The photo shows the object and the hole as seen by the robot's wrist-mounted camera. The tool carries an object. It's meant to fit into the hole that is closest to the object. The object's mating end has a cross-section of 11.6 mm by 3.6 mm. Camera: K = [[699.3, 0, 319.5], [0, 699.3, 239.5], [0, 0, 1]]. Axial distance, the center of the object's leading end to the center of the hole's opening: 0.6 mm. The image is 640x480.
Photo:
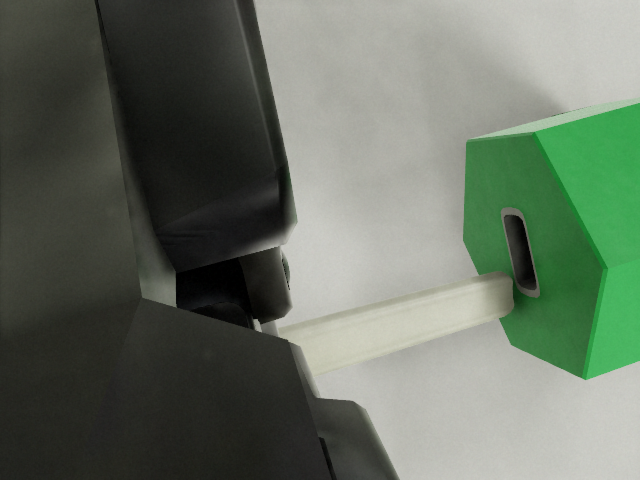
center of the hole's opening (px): (520,252)
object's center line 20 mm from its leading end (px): (426,315)
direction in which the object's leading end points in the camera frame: [0.95, -0.25, 0.20]
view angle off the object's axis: 65 degrees
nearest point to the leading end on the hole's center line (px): (517,253)
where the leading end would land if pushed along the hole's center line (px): (513,290)
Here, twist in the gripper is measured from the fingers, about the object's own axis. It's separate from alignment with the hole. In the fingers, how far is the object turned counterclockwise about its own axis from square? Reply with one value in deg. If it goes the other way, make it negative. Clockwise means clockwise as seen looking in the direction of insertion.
-12
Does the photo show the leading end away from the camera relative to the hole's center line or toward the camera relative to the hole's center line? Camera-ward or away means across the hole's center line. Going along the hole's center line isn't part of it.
away
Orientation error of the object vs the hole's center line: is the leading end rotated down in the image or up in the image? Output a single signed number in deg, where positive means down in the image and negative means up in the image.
2
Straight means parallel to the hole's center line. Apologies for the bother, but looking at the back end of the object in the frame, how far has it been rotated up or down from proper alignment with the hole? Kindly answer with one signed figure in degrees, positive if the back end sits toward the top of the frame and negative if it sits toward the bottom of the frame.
+2°
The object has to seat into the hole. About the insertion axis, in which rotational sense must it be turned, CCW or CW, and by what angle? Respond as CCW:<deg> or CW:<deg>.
CCW:16
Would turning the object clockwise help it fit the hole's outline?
No.
